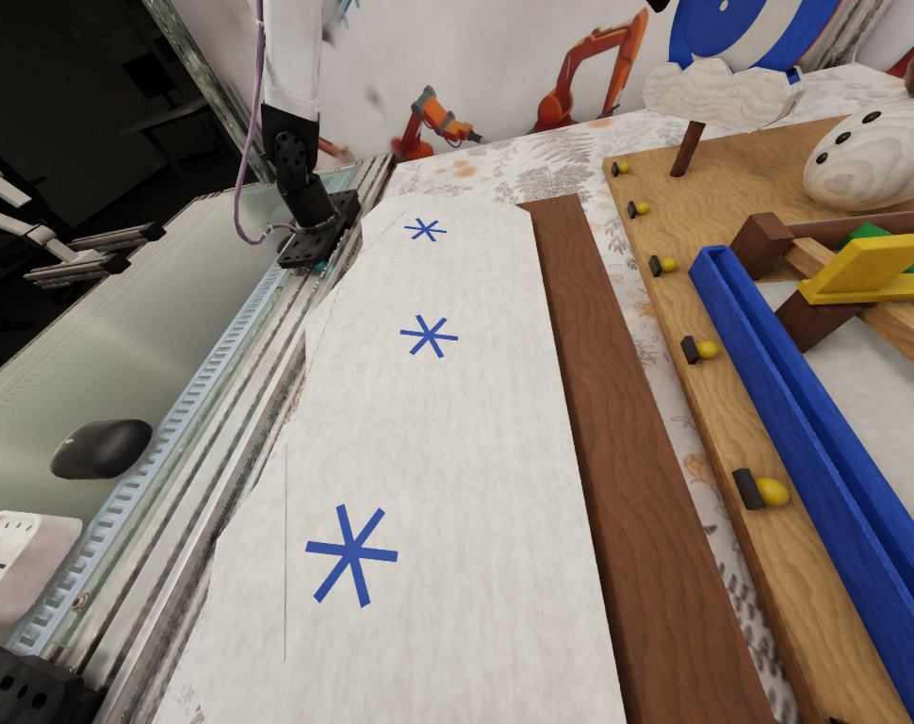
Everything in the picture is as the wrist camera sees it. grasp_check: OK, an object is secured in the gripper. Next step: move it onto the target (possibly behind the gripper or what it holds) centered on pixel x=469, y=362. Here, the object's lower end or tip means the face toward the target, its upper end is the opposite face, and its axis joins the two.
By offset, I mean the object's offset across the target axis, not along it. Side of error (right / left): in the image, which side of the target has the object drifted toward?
Left

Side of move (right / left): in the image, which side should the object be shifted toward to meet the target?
Right

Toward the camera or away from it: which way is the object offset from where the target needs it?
Away

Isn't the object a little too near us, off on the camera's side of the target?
No

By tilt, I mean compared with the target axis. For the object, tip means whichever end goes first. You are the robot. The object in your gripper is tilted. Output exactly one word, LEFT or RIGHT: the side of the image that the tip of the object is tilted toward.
LEFT

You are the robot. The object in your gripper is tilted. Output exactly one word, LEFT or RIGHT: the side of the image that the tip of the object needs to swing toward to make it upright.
RIGHT

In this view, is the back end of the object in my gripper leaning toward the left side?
No

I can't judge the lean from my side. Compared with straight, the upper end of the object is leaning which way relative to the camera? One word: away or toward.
toward

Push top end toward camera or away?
away
